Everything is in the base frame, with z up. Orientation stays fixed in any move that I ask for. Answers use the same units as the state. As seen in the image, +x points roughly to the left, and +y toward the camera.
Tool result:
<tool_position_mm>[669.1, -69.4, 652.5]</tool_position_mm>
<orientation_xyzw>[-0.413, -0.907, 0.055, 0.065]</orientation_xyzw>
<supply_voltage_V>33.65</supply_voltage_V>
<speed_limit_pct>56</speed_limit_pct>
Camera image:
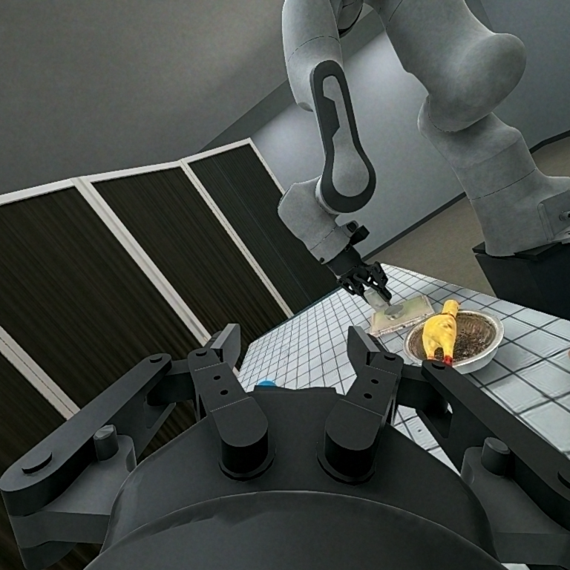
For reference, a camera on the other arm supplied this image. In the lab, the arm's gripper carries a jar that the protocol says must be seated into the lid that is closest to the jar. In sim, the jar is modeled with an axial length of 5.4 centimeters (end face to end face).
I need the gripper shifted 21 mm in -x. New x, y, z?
[648.1, -69.4, 652.5]
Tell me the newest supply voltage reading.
33.65 V
